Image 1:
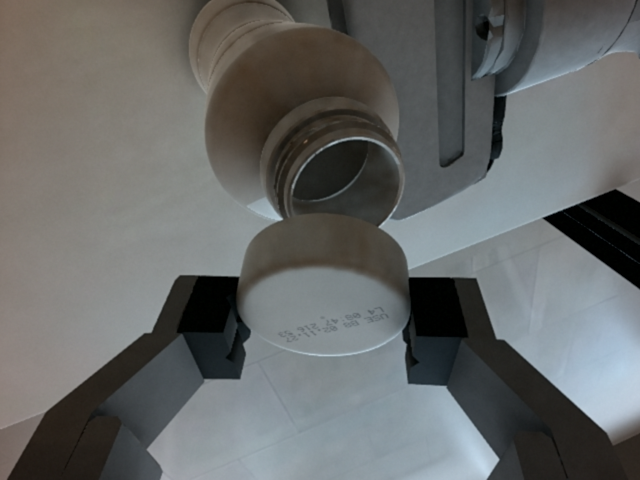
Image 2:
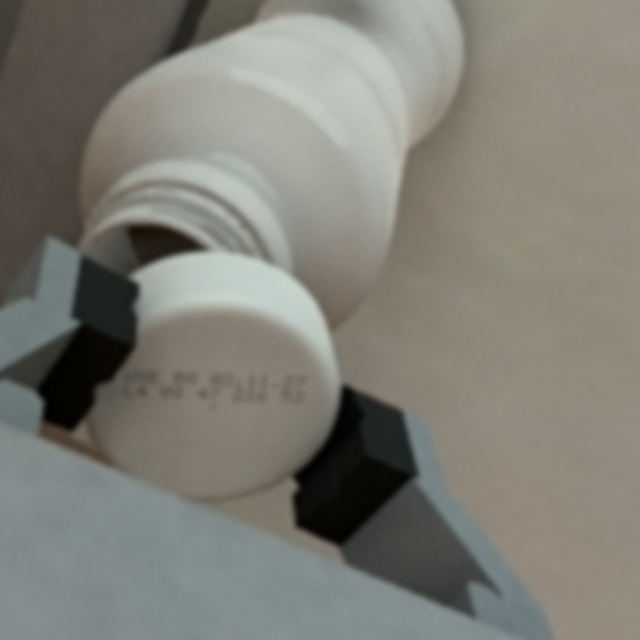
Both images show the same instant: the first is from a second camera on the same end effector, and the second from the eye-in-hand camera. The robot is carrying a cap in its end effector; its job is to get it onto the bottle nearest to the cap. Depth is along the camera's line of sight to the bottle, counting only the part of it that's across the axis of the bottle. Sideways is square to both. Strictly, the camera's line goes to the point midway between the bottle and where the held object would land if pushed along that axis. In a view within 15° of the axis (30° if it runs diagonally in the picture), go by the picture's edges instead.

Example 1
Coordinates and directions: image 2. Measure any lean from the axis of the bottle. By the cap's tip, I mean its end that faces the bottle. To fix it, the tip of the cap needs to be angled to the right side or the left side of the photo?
It needs to be angled to the right side.
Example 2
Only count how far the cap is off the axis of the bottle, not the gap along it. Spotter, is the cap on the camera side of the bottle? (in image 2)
Yes
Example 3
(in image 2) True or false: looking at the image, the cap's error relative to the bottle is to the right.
True
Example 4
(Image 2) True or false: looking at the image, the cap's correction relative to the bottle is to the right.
False
